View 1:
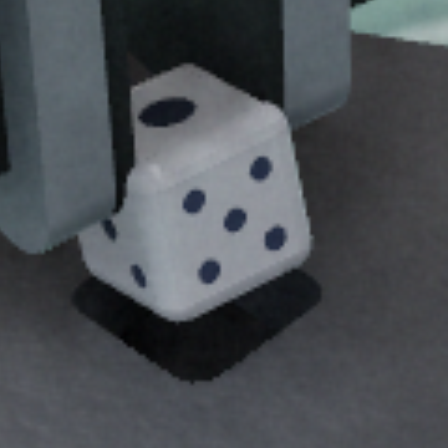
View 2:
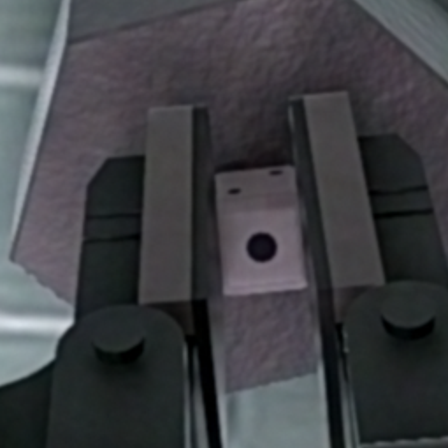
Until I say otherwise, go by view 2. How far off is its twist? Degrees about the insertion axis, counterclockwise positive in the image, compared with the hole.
-10
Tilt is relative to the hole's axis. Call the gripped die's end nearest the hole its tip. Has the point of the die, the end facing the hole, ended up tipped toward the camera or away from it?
Away from it
